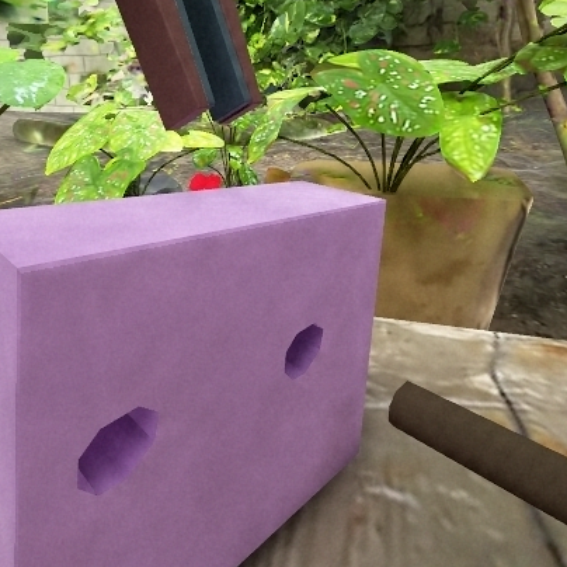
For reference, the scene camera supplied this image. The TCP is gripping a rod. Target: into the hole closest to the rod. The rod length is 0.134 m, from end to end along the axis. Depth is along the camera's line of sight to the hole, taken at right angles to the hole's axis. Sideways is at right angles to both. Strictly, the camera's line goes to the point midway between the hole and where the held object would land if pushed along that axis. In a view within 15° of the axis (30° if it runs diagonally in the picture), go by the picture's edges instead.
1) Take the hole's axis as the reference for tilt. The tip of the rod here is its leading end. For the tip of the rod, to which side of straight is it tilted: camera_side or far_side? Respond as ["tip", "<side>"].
["tip", "far_side"]
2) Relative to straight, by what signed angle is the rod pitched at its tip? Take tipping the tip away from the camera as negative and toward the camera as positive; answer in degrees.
-4°
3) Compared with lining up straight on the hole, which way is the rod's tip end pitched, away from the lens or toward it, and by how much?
Away from the lens, 4°
